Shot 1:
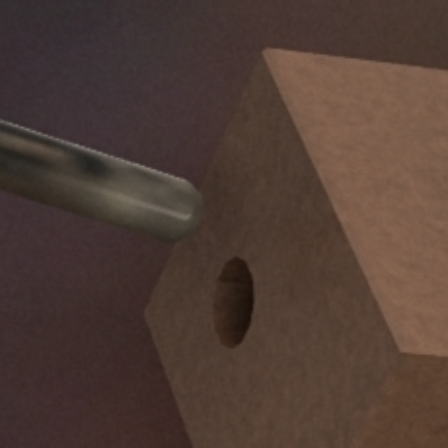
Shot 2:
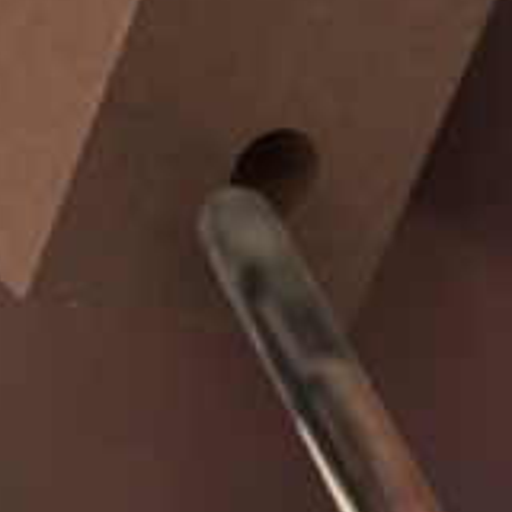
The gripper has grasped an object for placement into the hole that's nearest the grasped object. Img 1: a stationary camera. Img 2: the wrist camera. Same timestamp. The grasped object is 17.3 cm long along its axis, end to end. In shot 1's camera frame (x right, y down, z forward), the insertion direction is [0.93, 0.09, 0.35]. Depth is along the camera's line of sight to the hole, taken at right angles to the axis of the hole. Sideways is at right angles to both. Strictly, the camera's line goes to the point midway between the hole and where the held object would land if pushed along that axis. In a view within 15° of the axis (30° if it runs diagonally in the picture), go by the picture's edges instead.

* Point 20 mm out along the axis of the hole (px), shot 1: [78, 289]
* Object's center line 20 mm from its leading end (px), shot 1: [33, 166]
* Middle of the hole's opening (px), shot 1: [233, 302]
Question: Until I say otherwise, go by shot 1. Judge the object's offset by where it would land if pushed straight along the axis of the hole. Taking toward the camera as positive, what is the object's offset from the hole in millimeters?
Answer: 6.6 mm
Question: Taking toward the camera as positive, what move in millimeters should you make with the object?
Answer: -6.6 mm
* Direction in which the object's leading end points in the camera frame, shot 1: [0.93, 0.29, 0.25]
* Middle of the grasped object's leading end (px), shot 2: [226, 207]
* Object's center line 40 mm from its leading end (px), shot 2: [374, 478]
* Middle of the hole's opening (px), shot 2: [274, 176]
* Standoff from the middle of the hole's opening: 9.3 mm
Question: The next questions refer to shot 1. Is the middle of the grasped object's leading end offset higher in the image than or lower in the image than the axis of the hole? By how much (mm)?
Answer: Higher, 9.5 mm
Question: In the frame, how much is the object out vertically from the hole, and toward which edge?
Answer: 9.5 mm, toward the top edge
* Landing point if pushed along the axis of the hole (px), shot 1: [265, 224]
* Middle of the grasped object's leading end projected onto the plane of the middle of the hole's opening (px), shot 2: [182, 167]
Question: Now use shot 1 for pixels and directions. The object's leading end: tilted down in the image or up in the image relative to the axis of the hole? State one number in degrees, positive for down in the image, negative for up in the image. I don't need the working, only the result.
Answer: +12
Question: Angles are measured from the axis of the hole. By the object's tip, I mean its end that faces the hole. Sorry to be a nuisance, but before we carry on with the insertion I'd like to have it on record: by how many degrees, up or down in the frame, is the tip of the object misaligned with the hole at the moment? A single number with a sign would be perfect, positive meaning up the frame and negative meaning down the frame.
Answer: -12°
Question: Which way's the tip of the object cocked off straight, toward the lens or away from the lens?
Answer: Toward
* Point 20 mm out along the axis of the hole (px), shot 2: [374, 263]
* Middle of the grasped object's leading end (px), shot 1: [193, 217]
